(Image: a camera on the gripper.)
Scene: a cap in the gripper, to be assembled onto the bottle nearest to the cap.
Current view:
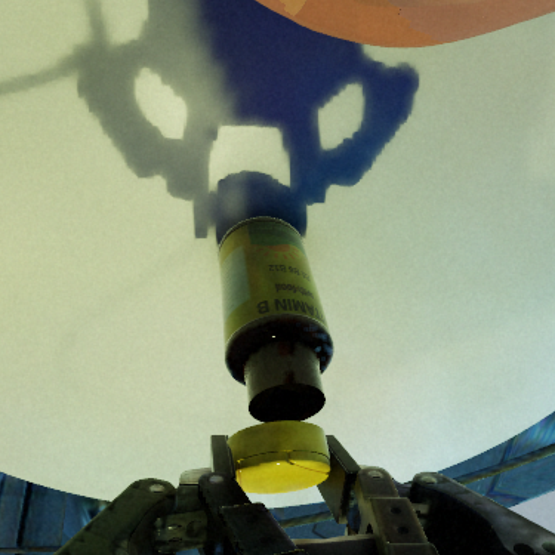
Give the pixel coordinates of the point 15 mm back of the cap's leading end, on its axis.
(279, 477)
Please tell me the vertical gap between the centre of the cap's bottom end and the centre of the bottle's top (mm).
15 mm
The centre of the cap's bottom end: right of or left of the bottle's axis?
Left
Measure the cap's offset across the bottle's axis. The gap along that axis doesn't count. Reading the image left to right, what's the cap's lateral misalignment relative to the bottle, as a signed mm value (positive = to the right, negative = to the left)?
-6 mm
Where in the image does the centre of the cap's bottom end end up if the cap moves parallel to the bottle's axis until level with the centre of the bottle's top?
(272, 409)
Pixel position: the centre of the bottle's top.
(287, 405)
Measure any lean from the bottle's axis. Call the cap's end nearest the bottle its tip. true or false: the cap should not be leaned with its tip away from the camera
false
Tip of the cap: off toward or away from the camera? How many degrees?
Toward, 5.2°
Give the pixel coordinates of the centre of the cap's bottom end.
(276, 441)
